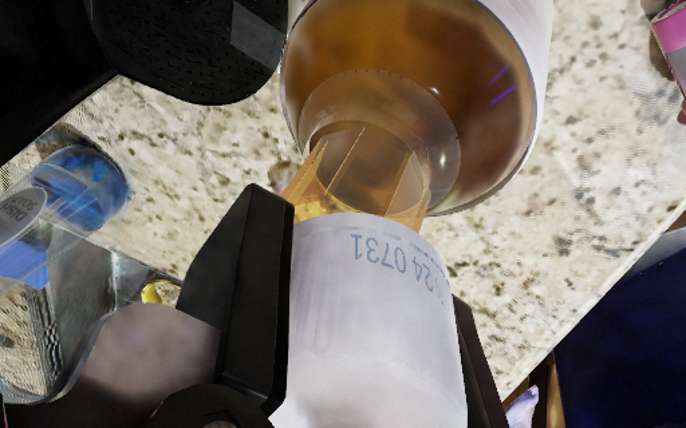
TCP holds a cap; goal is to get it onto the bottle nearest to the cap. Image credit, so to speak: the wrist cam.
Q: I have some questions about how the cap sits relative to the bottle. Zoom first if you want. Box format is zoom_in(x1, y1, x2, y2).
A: zoom_in(160, 68, 520, 428)
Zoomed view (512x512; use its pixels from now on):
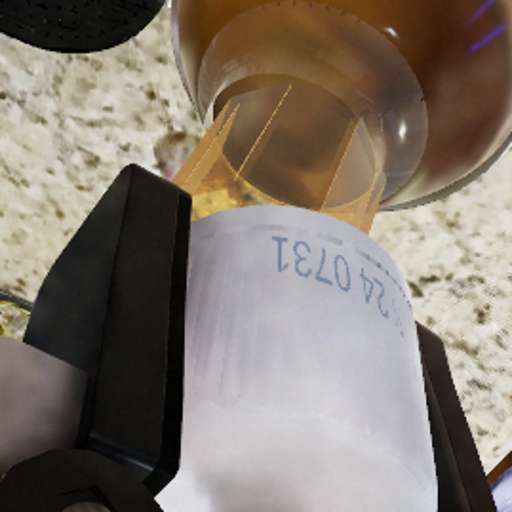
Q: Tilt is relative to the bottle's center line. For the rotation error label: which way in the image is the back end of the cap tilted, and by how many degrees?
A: Right, 13°
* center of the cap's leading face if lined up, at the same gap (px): [225, 301]
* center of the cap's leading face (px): [272, 314]
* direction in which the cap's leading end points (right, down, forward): [0.07, -0.60, 0.80]
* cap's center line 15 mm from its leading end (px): [263, 428]
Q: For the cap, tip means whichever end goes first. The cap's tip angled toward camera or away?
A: away
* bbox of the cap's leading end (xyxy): [138, 203, 412, 403]
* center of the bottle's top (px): [244, 265]
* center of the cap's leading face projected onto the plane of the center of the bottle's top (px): [289, 277]
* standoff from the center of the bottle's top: 6 mm
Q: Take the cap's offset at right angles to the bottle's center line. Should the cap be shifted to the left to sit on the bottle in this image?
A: Yes
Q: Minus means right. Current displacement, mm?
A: -5 mm
